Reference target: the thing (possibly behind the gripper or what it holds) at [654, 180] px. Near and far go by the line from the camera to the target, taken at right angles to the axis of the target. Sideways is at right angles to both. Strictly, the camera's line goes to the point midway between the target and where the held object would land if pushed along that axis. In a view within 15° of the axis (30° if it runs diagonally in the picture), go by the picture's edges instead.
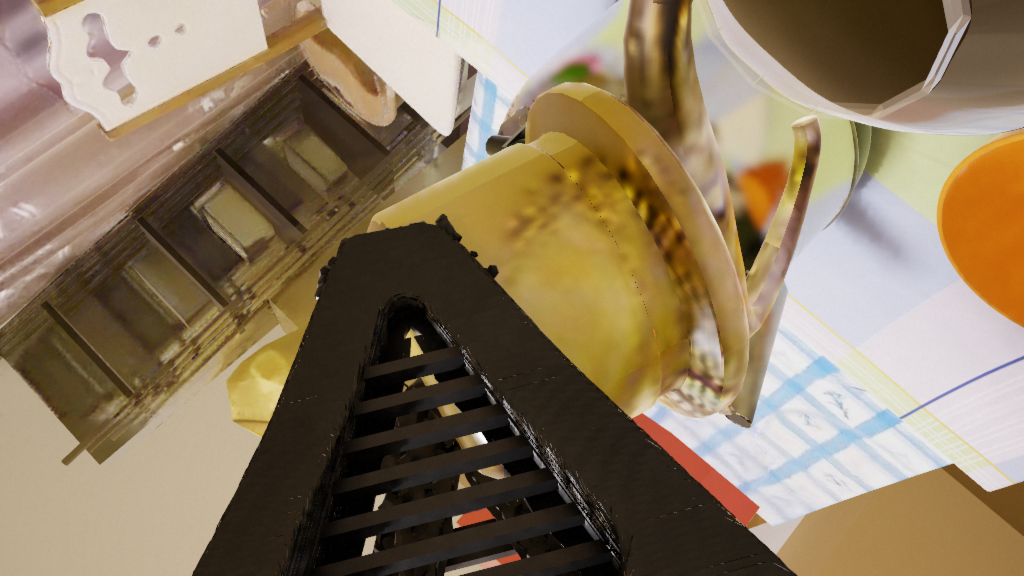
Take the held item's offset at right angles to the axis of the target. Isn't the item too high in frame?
No

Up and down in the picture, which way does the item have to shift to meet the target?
Up

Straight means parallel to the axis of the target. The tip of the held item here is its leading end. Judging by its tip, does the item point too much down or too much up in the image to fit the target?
down

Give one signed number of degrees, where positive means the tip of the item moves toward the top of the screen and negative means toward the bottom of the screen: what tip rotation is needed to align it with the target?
17

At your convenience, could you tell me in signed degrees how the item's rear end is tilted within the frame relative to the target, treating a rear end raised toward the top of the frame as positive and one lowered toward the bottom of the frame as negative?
+17°

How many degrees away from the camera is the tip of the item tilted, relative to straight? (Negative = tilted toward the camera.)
-6°

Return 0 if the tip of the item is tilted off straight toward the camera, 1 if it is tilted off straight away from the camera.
0
